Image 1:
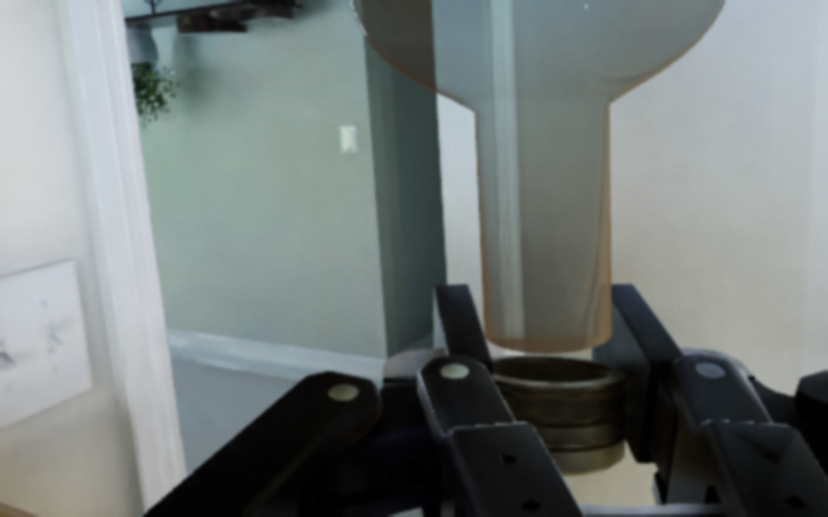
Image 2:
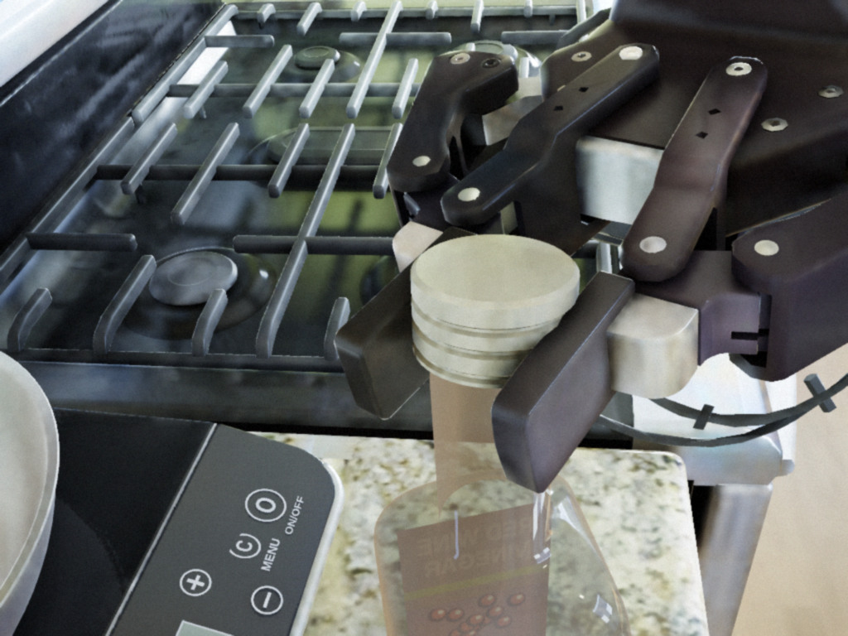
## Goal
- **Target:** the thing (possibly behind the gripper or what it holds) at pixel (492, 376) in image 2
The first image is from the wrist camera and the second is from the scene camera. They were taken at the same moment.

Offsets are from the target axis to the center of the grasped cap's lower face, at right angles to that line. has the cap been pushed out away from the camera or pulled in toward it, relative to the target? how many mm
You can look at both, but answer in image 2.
pushed out away from the camera, 0.7 mm

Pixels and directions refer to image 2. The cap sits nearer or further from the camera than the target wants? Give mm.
Further, 0.7 mm.

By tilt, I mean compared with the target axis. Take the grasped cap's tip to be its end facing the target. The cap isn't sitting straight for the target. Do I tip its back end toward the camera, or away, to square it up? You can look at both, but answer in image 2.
Toward

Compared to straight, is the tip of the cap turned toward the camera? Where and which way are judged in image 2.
Yes

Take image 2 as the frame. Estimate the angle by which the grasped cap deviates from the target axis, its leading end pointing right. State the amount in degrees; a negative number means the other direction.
-1
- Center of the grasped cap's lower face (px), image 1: (547, 368)
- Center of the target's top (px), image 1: (547, 332)
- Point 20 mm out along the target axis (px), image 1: (549, 425)
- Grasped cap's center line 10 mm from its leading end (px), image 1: (546, 417)
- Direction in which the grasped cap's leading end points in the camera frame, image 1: [0.01, -1.00, -0.07]
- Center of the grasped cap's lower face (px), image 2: (493, 345)
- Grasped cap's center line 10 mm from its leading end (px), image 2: (494, 299)
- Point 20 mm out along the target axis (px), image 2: (491, 294)
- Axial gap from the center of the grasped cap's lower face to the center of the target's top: 7.3 mm
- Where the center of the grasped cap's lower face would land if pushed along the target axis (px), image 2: (493, 373)
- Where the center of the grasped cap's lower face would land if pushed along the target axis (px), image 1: (546, 333)

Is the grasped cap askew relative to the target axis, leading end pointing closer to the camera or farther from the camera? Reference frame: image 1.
Farther

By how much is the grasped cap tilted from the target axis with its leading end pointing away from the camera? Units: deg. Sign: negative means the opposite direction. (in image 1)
9
